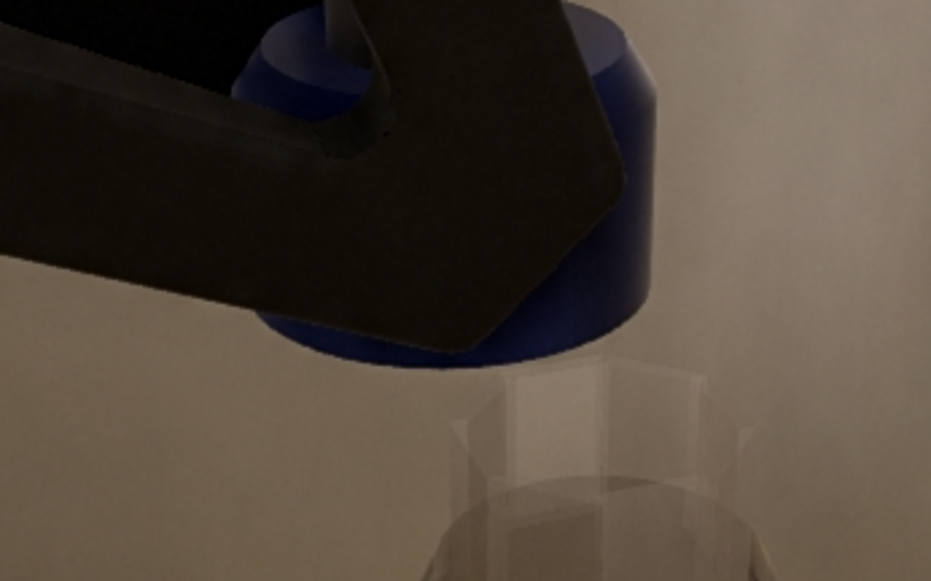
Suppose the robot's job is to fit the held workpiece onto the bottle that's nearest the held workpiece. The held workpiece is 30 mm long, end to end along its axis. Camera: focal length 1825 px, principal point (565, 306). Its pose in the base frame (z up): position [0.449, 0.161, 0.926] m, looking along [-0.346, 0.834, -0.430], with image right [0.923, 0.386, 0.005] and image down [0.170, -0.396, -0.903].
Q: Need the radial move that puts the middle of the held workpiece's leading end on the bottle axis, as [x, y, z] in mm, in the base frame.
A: [8.8, 5.4, 0.0]
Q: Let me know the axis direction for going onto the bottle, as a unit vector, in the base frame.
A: [0.00, 0.00, -1.00]
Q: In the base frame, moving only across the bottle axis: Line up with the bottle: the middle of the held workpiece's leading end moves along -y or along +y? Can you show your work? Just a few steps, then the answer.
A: Move right ≈ 10.2 mm, along [0.91, 0.40, 0.00]
Move farther from the camera ≈ 1.4 mm, along [-0.40, 0.91, 0.00]
y: 10.2 × 0.4 + 1.4 × 0.91 = 5.4 mm
Final answer: +y
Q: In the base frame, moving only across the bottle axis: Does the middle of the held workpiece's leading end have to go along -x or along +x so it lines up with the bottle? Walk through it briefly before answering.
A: Move right ≈ 10.2 mm, along [0.91, 0.40, 0.00]
Move farther from the camera ≈ 1.4 mm, along [-0.40, 0.91, 0.00]
x: 10.2 × 0.91 + 1.4 × -0.4 = 8.7 mm
Final answer: +x
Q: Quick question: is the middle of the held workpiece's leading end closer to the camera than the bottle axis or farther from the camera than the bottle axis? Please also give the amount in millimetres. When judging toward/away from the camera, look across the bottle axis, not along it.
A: Closer, 1.4 mm
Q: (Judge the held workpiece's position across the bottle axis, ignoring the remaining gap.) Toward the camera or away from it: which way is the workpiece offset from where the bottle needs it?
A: Toward
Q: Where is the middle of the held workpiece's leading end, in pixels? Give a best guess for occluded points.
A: (449, 275)
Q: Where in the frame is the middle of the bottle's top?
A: (603, 424)
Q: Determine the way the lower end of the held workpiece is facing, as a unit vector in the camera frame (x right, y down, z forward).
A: [-0.01, 0.90, 0.44]
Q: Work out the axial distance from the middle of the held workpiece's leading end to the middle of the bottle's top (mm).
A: 12.0 mm
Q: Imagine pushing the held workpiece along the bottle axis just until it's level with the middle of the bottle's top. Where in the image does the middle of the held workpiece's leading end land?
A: (453, 435)
